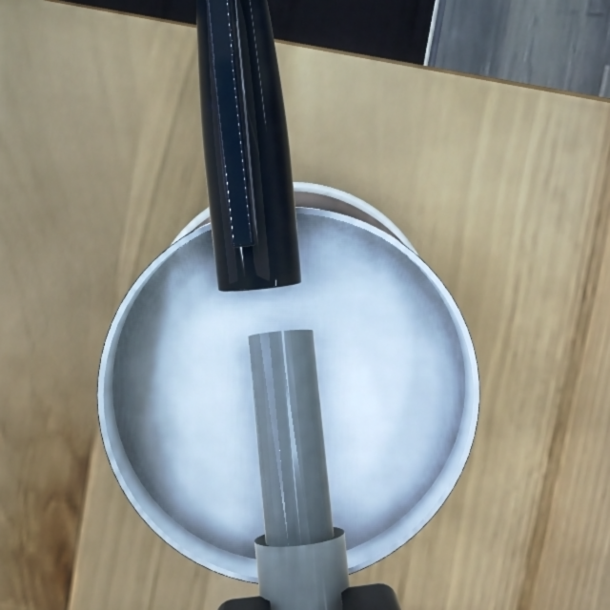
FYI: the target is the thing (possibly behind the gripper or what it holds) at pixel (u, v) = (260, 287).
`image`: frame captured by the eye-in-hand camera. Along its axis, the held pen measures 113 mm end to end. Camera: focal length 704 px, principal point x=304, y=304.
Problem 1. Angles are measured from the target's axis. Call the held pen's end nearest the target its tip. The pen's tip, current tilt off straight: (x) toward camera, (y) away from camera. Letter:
y
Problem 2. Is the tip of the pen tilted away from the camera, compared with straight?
Yes
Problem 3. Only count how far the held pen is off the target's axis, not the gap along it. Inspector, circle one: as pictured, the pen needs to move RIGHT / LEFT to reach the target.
Left
